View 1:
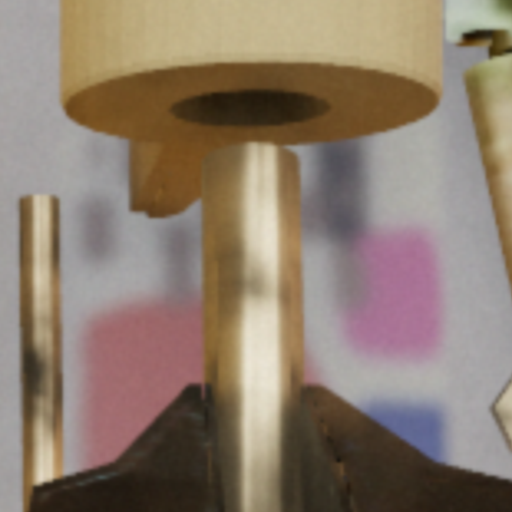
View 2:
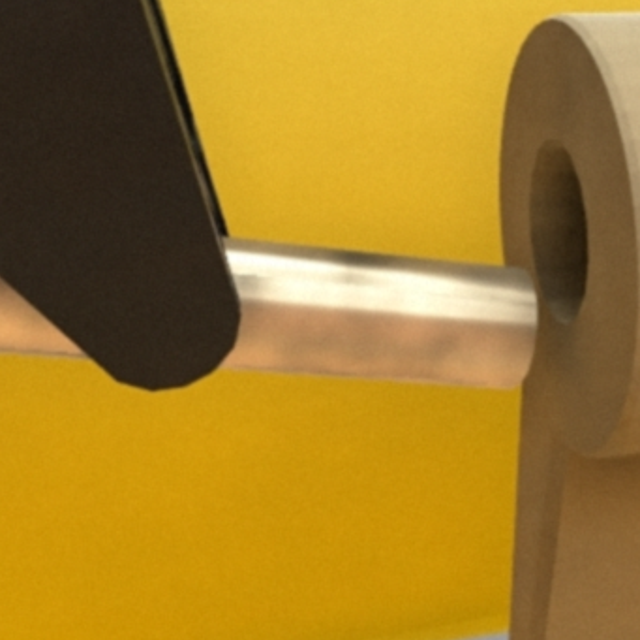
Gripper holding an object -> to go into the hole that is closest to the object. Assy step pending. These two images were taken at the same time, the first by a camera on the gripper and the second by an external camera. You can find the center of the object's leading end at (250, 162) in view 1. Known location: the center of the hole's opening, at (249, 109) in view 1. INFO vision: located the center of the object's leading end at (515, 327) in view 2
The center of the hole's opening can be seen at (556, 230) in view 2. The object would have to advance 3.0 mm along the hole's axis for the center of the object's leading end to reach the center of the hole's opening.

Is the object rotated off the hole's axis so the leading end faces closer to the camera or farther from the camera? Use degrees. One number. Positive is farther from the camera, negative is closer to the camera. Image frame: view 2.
5

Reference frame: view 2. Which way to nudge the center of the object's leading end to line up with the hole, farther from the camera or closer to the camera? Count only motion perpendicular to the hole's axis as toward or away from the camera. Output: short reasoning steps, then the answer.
View 2: leading end at (515, 327), hole at (556, 230)
View 1: leading end at (250, 162), hole at (249, 109)
Let g be the gap along the axis, d the offset away from view 2's camera, and s the offset downward in view 2
s ≈ 6.5 mm
In view 2 it looks 3.5 mm out along the axis: 0.95 g + 0.31 d - 0.01 s = 3.5
In view 1 it looks 0.0 mm across the axis (right is positive): -0.93 d + 0.36 s = 0.0
Solving: g = 2.9 mm, d = 2.5 mm
Answer: Closer

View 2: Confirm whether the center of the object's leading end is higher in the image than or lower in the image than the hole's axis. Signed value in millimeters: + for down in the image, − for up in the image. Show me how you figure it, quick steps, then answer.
Leading end at (515, 327), hole at (556, 230)
Gap along the axis ≈ 3.0 mm
Pushed straight in, it lands at (555, 323)
Its miss has a component of 93.0 px down in the image
Scale that way ≈ 14.29 px/mm
Offset = 93.0 / 14.29 = 6.5 mm
Answer: 6.5

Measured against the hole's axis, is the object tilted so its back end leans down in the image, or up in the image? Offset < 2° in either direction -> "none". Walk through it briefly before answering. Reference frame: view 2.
Leading end at (515, 327)
10 mm back along its center line: (380, 315)
If it were straight, that would be at (377, 342)
The difference has a component of 26.4 px up in the image
At about 15.02 px/mm, that's 26.4 / 15.02 = 1.8 mm
Its back end leans asin(1.8 / 10) = 10° that way, so its leading end points down in the image
Answer: Up
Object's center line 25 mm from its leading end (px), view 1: (255, 447)
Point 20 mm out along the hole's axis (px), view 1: (251, 355)
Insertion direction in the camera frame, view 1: [0.00, -1.00, 0.02]
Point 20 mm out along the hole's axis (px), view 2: (271, 252)
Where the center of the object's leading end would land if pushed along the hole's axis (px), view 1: (250, 127)
